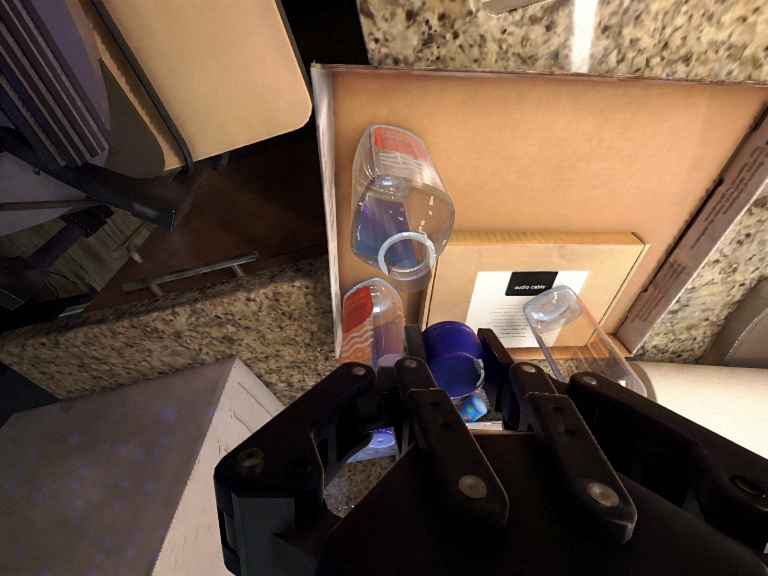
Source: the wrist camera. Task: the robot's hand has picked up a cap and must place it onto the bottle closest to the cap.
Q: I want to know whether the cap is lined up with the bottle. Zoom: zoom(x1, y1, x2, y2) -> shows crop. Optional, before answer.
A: zoom(300, 220, 500, 420)
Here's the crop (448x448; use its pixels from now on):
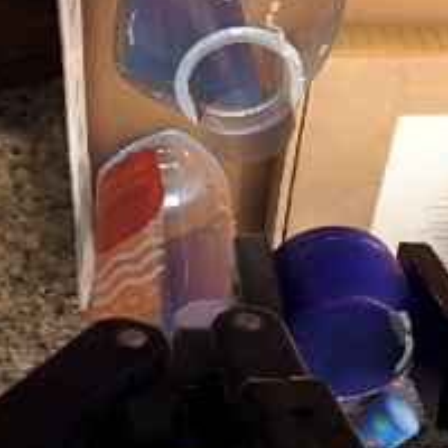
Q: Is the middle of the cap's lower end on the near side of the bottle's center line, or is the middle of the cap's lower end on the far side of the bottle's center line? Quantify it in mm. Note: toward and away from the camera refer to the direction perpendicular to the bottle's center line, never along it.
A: far side, 15 mm
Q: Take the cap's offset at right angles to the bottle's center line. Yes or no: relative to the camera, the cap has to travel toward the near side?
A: Yes
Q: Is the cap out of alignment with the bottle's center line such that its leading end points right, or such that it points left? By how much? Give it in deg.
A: right, 1.3°
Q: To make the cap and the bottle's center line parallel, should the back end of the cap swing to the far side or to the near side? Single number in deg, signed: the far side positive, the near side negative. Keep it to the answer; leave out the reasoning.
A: 8.9
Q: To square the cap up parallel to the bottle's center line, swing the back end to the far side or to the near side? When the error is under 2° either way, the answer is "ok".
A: far side
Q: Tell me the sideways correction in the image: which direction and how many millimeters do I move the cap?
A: Left, 10 mm
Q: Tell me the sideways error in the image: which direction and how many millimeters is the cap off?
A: Right, 10 mm
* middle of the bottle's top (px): (247, 128)
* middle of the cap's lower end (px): (328, 278)
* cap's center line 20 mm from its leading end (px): (344, 347)
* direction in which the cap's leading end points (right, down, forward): [0.00, -0.52, 0.85]
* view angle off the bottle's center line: 38.7°
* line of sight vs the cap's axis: 41.6°
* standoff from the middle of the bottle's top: 37 mm
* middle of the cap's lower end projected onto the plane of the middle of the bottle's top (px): (299, 166)
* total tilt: 9.0°
